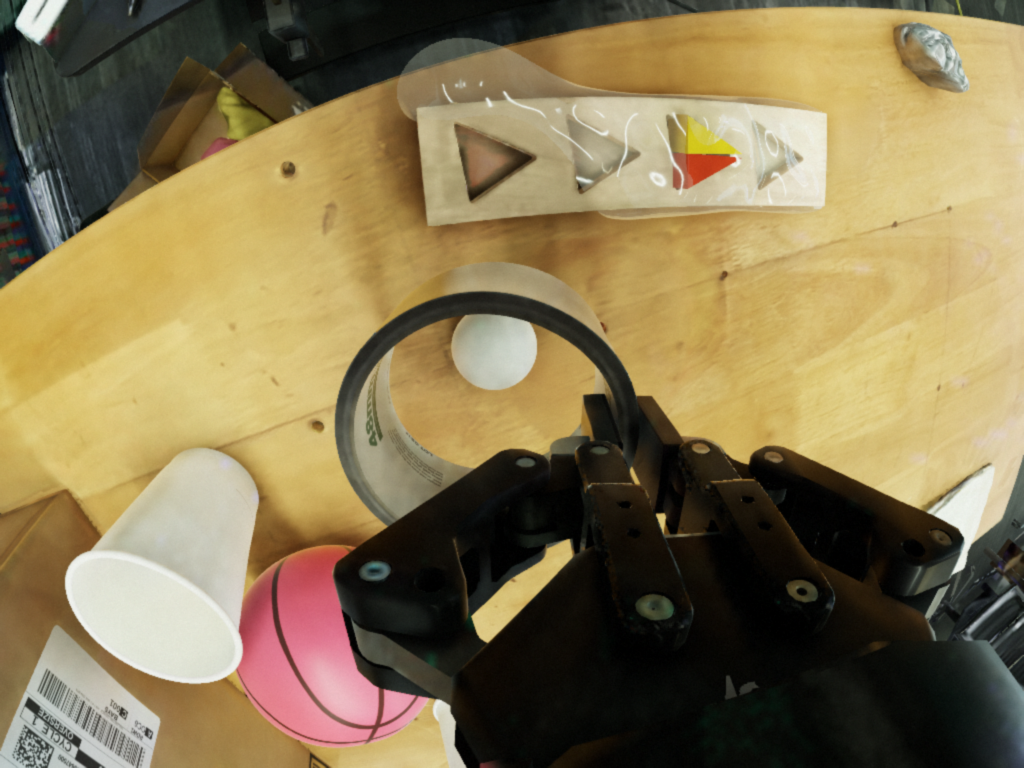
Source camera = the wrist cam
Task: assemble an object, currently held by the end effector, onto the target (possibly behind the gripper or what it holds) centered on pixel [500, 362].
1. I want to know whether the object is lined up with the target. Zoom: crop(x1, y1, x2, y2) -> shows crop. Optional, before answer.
crop(320, 210, 690, 580)
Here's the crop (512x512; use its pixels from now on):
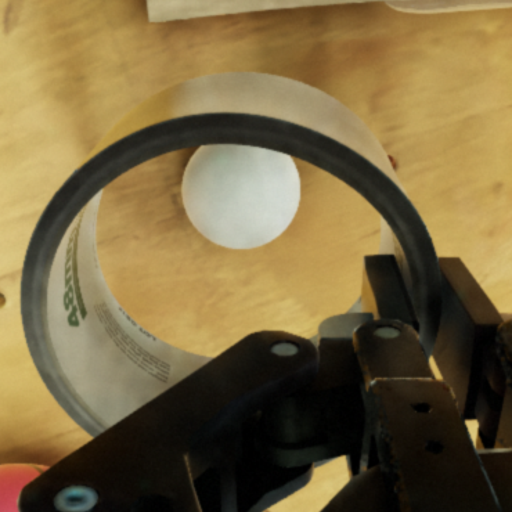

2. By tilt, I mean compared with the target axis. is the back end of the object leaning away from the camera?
no

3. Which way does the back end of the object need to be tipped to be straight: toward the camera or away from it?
The back end needs to be tipped away from the camera.

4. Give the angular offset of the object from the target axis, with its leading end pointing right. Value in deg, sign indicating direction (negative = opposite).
9

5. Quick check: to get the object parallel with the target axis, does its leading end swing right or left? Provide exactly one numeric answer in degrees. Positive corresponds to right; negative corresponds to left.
-9
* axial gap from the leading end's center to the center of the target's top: 29.4 mm
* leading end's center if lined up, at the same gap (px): (264, 251)
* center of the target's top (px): (249, 211)
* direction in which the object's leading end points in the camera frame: [0.02, -0.38, 0.92]
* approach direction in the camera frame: [-0.16, -0.41, 0.90]

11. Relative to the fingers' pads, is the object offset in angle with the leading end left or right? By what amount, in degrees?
0°
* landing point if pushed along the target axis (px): (222, 195)
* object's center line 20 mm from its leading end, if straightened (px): (244, 267)

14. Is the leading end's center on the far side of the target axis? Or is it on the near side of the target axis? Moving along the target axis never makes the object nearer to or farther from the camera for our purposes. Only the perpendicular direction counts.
near side

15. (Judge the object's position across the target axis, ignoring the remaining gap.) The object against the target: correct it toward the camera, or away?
away
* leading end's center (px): (234, 234)

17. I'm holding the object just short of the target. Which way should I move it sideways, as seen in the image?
Right.

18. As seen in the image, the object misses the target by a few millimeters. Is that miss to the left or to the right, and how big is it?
To the left, 6.2 mm
